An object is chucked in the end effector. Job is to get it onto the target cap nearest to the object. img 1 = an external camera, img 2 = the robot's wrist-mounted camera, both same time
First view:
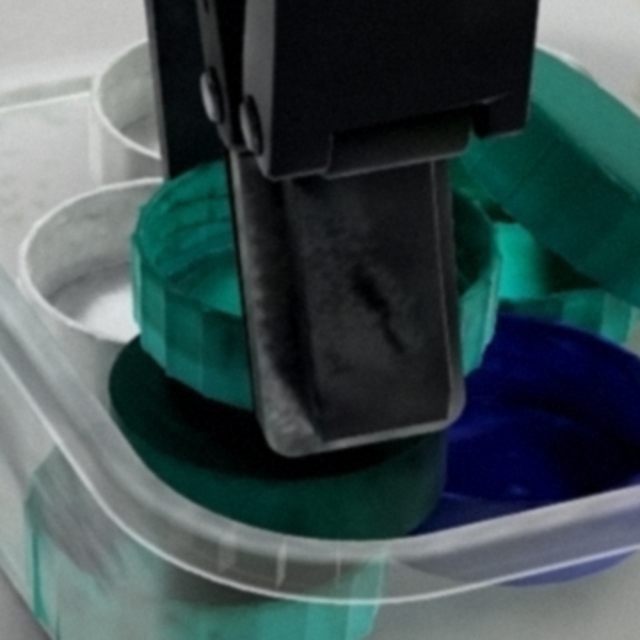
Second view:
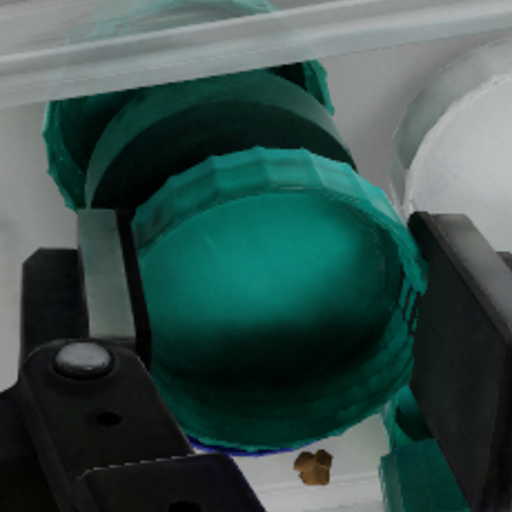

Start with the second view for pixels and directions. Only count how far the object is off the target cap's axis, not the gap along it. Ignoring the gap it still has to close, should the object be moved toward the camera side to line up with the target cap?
Yes
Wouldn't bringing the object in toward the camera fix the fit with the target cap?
Yes
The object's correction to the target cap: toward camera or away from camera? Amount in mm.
Toward camera, 5.6 mm.
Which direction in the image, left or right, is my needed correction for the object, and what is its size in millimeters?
Left, 2.5 mm
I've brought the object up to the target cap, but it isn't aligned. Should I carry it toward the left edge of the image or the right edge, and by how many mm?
The left edge, 2.5 mm
